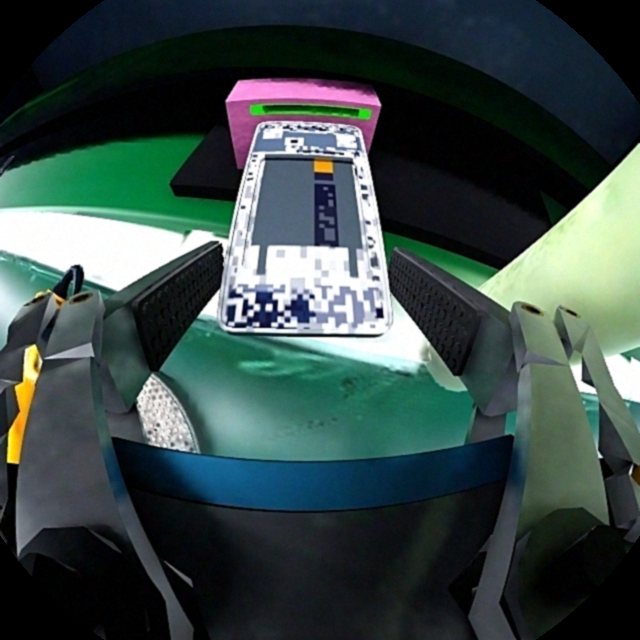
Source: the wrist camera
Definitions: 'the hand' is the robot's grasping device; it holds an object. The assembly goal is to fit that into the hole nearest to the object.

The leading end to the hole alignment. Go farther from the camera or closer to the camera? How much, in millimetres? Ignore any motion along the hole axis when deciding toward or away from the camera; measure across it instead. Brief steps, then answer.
Leading end at (309,125), hole at (310,109)
Gap along the axis ≈ 22.9 mm
Pushed straight in, it lands at (309,113)
Its miss has a component of 3.7 px farther from the camera
Scale that way ≈ 0.97 px/mm
Offset = 3.7 / 0.97 = 3.8 mm
Answer: Closer, 3.8 mm

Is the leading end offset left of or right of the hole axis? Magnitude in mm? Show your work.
Leading end at (309,125), hole at (310,109)
Gap along the axis ≈ 22.9 mm
Pushed straight in, it lands at (309,113)
Its miss has a component of 0.9 px left
Scale that way ≈ 1.21 px/mm
Offset = 0.9 / 1.21 = 0.7 mm
Answer: Left, 0.7 mm

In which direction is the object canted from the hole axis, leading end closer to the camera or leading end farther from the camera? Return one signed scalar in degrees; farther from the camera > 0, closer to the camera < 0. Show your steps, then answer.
Leading end at (309,125)
50 mm back along its center line: (308,161)
If it were straight, that would be at (308,161)
The difference has a component of 0.1 px closer to the camera
At about 1.15 px/mm, that's 0.1 / 1.15 = 0.1 mm
Its rear end leans asin(0.1 / 50) = 0° that way
Answer: 0

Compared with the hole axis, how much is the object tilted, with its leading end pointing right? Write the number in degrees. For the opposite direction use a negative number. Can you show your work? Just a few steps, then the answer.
Leading end at (309,125)
50 mm back along its center line: (308,161)
If it were straight, that would be at (308,161)
The difference has a component of 0.1 px left
At about 1.54 px/mm, that's 0.1 / 1.54 = 0.1 mm
Its rear end leans asin(0.1 / 50) = 0° that way
Answer: 0

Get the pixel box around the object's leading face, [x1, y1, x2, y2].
[262, 121, 356, 132]

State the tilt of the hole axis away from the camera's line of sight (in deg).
26 degrees

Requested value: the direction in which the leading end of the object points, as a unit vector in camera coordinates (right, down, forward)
[-0.01, -0.95, 0.32]

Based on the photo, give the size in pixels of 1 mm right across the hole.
1.2

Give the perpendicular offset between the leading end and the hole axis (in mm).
3.9 mm
